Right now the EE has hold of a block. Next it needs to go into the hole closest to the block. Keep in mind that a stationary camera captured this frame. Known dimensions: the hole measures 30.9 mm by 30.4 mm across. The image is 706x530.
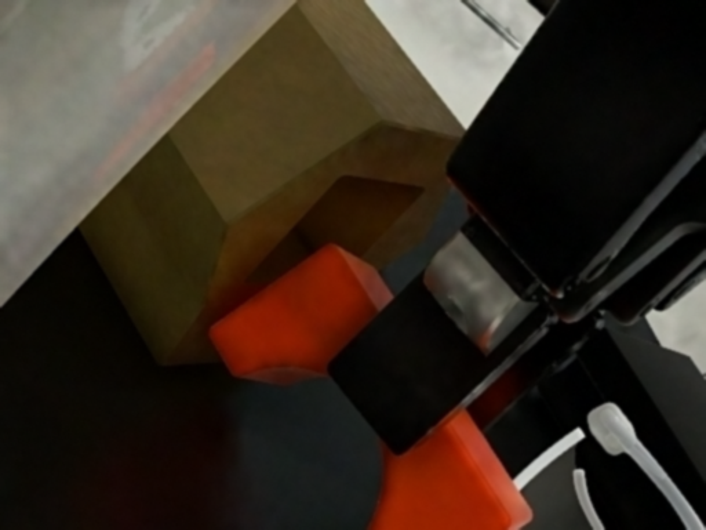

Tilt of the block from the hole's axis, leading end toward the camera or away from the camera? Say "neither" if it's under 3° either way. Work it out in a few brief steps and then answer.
Leading end at (292, 295)
50 mm back along its center line: (426, 512)
If it were straight, that would be at (430, 505)
The difference has a component of 6.0 px away from the camera
At about 1.1 px/mm, that's 6.0 / 1.1 = 5.5 mm
Its rear end leans asin(5.5 / 50) = 6° that way, so its leading end points toward the camera
Answer: Toward
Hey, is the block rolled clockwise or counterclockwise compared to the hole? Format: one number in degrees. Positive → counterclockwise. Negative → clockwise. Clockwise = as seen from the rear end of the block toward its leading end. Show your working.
Across its leading end, its midline runs from (232, 337) to (353, 252)
Matched to the hole, that would run from (244, 337) to (342, 250)
So it's rolled about 19° clockwise
Answer: -19
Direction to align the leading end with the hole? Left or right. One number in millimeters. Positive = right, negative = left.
14.1
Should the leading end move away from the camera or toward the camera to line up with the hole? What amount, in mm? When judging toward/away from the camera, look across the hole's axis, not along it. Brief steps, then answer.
Leading end at (292, 295), hole at (337, 234)
Gap along the axis ≈ 4.1 mm
Pushed straight in, it lands at (282, 279)
Its miss has a component of 6.8 px away from the camera
Scale that way ≈ 2.07 px/mm
Offset = 6.8 / 2.07 = 3.3 mm
Answer: Toward, 3.3 mm
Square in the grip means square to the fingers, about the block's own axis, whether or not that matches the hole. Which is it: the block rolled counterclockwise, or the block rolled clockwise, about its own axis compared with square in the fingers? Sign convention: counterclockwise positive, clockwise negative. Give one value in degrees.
-10
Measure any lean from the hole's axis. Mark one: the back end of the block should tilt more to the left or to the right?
right
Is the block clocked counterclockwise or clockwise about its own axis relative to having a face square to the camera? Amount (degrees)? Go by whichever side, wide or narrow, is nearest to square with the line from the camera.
Counterclockwise, 12°
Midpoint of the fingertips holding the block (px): (404, 412)
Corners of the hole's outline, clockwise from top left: (341, 174), (428, 187), (333, 285), (241, 283)
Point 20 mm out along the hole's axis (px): (391, 312)
